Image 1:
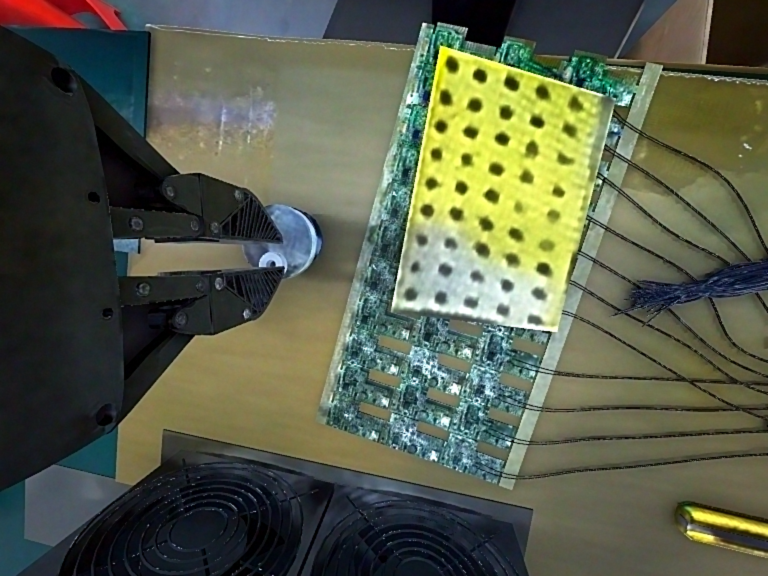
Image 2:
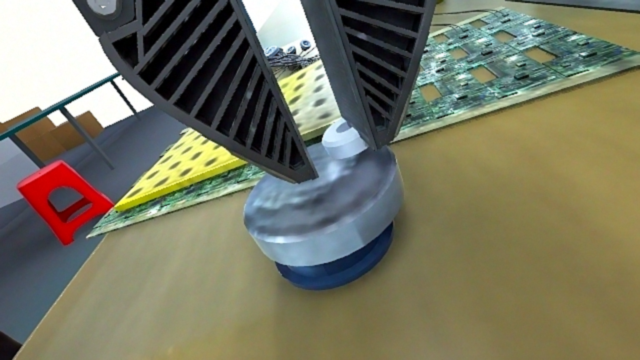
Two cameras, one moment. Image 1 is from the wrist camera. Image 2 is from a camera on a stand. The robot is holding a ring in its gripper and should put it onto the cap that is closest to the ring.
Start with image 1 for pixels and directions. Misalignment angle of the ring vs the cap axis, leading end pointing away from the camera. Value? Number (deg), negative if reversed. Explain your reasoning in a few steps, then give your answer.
If it were straight, the ring would be seen about 26° from end-on
It's seen about 25° from end-on
Its tail end leans 26 - 25 = 1° nearer to the camera, so its leading end points further from the camera
=> 1
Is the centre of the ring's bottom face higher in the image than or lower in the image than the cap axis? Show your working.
Leading end at [274, 265], cap at [275, 242]
Gap along the axis ≈ 5.1 mm
Pushed straight on, it lands at [278, 265]
Its miss has a component of 23.2 px toward the bottom of the picture
Scale that way ≈ 1.62 px/mm
Offset = 23.2 / 1.62 = 14.3 mm
=> lower
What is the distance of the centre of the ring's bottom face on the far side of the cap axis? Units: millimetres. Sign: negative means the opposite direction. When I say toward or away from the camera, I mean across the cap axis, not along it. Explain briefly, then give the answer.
Image 1: leading end at [274, 265], cap at [275, 242]
Image 2: leading end at [353, 140], cap at [314, 179]
Let g be the gap along the axis, d the offset away from image 1's camera, and s the offset downward in image 1
s ≈ 14.4 mm
In image 1 it looks -0.6 mm out along the axis: 0.44 g + 0.9 d - 0.07 s = -0.6
In image 2 it looks 4.8 mm out along the axis: 0.87 g - 0.49 d - 0.05 s = 4.8
Solving: g = 5.2 mm, d = -2.1 mm
=> -2.1
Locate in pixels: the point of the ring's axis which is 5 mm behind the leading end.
[271, 264]
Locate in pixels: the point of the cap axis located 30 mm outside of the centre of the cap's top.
[249, 238]
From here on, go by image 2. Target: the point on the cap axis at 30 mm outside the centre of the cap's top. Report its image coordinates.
[266, 80]
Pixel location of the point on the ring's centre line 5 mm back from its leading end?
[345, 126]
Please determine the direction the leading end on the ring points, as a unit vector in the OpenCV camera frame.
[0.47, 0.74, 0.47]
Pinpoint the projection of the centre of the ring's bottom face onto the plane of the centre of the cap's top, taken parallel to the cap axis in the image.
[359, 155]
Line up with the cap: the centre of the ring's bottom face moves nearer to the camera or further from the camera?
nearer
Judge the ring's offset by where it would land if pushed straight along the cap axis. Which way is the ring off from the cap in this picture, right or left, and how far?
Right, 14.4 mm
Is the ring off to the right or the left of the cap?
It's off to the right.
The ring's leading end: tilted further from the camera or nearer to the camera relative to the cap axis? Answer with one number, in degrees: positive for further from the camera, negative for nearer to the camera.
-1
